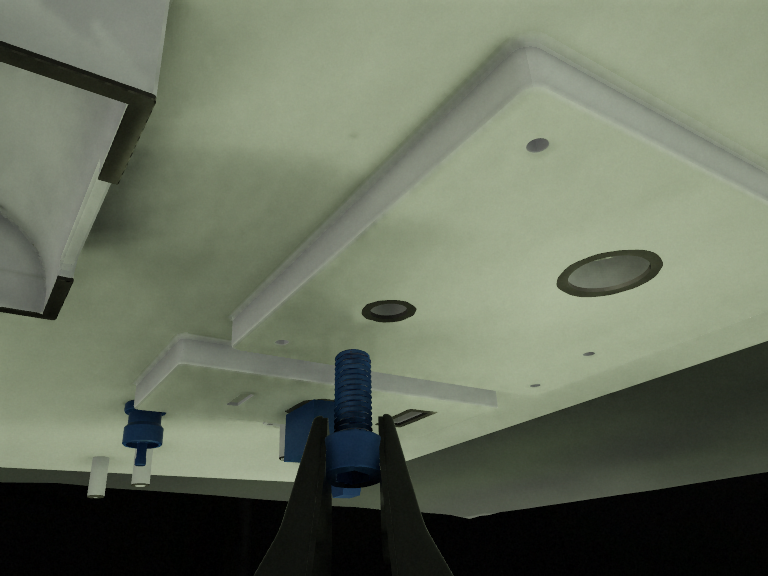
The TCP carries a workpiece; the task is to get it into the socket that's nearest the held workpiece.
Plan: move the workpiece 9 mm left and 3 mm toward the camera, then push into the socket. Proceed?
No. That move goes the wrong way. Swing the workpiece's tail end 10.4 degrees away from the camera, pivoting on its leading end. Shift the workpiece 9 mm right and 3 mm toward the camera. Then push it straight in.
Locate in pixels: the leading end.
(353,358)
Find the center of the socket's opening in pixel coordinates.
(388,311)
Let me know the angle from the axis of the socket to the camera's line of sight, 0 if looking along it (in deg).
66.2 degrees
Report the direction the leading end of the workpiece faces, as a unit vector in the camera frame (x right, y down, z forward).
[-0.03, -0.80, 0.59]
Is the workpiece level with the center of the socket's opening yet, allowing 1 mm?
no
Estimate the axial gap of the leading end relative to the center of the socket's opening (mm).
10 mm
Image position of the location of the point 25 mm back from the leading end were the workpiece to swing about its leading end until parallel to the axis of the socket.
(356,469)
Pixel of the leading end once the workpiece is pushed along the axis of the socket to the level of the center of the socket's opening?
(351,319)
